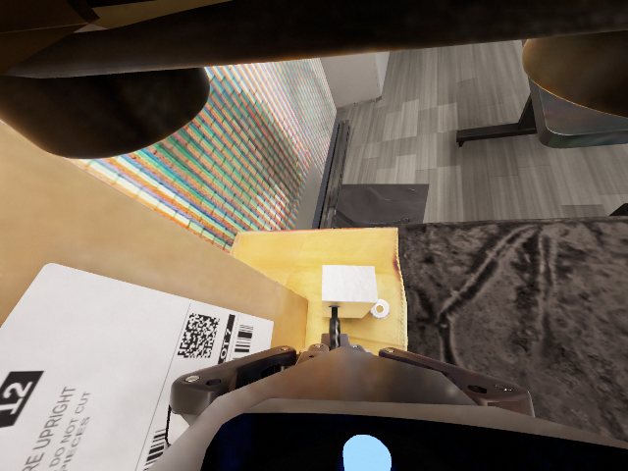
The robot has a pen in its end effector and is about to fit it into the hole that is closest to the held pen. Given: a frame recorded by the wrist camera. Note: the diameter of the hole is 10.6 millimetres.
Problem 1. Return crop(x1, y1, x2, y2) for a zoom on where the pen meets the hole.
crop(280, 270, 380, 370)
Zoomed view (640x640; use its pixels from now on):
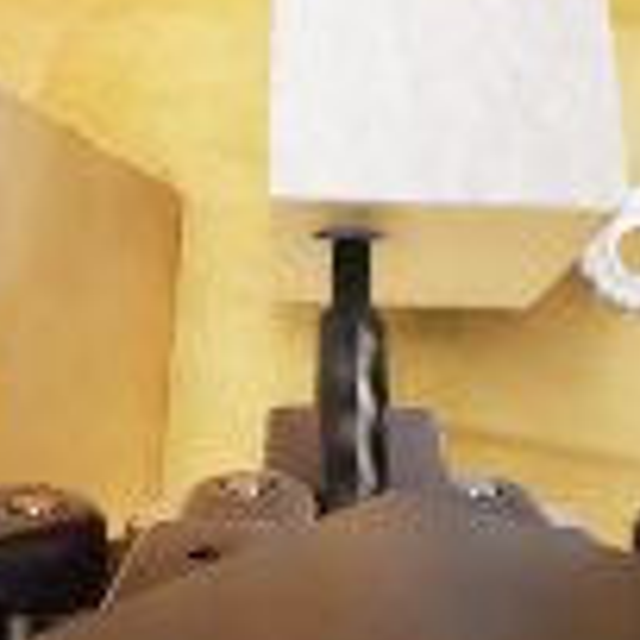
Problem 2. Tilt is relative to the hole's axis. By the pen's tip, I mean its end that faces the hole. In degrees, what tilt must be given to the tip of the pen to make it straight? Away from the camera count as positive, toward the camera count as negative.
-27°
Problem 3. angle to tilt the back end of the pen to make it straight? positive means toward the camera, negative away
-27°
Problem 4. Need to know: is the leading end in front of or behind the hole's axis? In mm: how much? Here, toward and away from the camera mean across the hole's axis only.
Hard to tell from this view: somewhere between 4.0 mm in front and 14.0 mm behind. A closer look or another angle would help.
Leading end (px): (350, 250)
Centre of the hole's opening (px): (350, 235)
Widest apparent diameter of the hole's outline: 73 px
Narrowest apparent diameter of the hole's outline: 16 px
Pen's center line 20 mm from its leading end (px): (351, 373)
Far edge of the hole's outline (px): (350, 243)
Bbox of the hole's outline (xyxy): [314, 227, 387, 243]
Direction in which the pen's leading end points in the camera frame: [0.07, -0.54, 0.84]
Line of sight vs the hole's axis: 78 deg
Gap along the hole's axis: 2.0 mm
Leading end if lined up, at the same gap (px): (350, 249)
